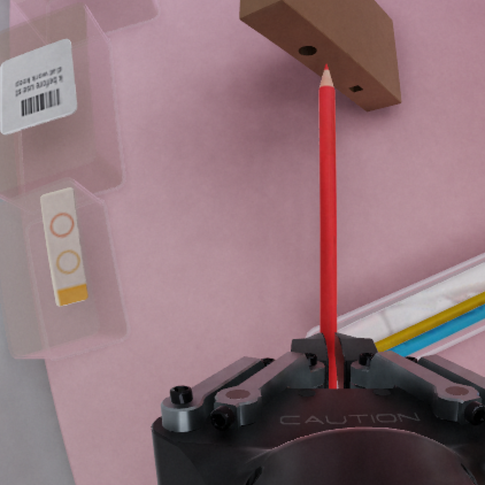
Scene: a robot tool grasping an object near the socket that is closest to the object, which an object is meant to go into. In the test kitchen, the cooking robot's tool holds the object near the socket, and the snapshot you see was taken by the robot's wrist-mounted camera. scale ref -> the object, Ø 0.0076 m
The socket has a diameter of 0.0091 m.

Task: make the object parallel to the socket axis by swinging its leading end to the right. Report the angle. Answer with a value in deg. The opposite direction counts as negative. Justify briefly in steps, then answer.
Leading end at (326, 64)
50 mm back along its center line: (327, 163)
If it were straight, that would be at (331, 161)
The difference has a component of 3.4 px to the left
At about 2.25 px/mm, that's 3.4 / 2.25 = 1.5 mm
Its back end leans asin(1.5 / 50) = 2° that way, so its leading end points to the right
So: -2
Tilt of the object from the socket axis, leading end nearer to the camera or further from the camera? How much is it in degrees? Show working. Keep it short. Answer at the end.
Leading end at (326, 64)
50 mm back along its center line: (327, 163)
If it were straight, that would be at (331, 161)
The difference has a component of 2.5 px further from the camera
At about 0.77 px/mm, that's 2.5 / 0.77 = 3.2 mm
Its back end leans asin(3.2 / 50) = 4° that way, so its leading end points nearer to the camera
So: Nearer, 4°
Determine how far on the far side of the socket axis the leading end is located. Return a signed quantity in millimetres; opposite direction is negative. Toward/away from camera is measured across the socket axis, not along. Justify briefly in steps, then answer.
Leading end at (326, 64), socket at (307, 50)
Gap along the axis ≈ 9.7 mm
Pushed straight in, it lands at (325, 47)
Its miss has a component of 2.7 px nearer to the camera
Scale that way ≈ 1.08 px/mm
Offset = 2.7 / 1.08 = 2.5 mm
So: -2.5
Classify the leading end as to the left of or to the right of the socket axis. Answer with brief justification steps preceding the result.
Leading end at (326, 64), socket at (307, 50)
Gap along the axis ≈ 9.7 mm
Pushed straight in, it lands at (325, 47)
Its miss has a component of 17.9 px to the right
Scale that way ≈ 2.08 px/mm
Offset = 17.9 / 2.08 = 8.6 mm
So: Right
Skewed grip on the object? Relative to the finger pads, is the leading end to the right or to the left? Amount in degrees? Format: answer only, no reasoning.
0°
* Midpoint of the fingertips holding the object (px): (328, 338)
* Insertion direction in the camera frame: [-0.03, -1.00, 0.09]
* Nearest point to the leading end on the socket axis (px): (308, 67)
